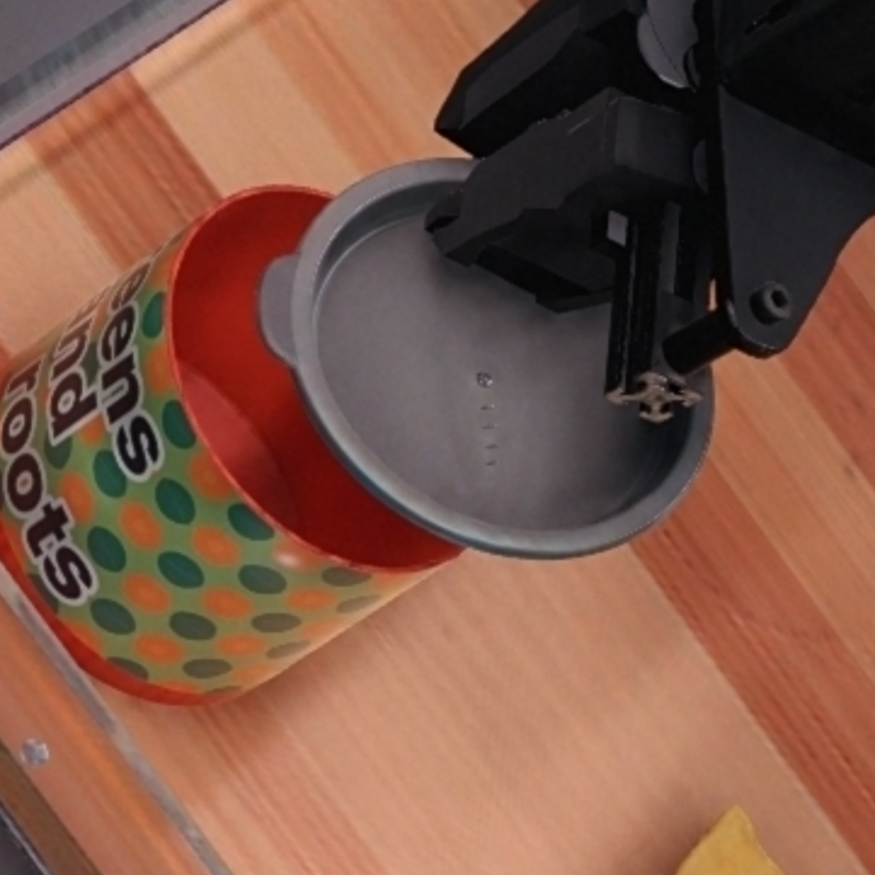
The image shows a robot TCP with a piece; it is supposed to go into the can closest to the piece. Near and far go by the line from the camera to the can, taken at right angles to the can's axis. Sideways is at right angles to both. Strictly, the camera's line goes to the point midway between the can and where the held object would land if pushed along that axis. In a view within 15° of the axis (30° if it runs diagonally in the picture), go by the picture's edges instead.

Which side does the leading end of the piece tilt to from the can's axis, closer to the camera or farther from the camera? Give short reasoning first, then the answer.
Leading end at (486, 374)
10 mm back along its center line: (511, 339)
If it were straight, that would be at (529, 346)
The difference has a component of 8.6 px closer to the camera
At about 4.71 px/mm, that's 8.6 / 4.71 = 1.8 mm
Its back end leans asin(1.8 / 10) = 10° that way, so its leading end points farther from the camera
Final answer: farther

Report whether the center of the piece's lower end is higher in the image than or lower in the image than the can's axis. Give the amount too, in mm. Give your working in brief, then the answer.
Leading end at (486, 374), can at (341, 376)
Gap along the axis ≈ 28.8 mm
Pushed straight in, it lands at (368, 455)
Its miss has a component of 79.7 px down in the image
Scale that way ≈ 6.74 px/mm
Offset = 79.7 / 6.74 = 11.8 mm
Final answer: 11.8 mm lower

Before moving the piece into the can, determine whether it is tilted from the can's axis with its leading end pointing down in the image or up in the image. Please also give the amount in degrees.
12° down
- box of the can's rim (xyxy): [172, 190, 503, 566]
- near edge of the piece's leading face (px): (361, 471)
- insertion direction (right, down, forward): [-0.59, 0.41, 0.70]
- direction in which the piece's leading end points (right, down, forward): [-0.34, 0.50, 0.80]
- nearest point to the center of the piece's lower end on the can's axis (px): (458, 294)
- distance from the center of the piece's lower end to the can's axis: 12.8 mm
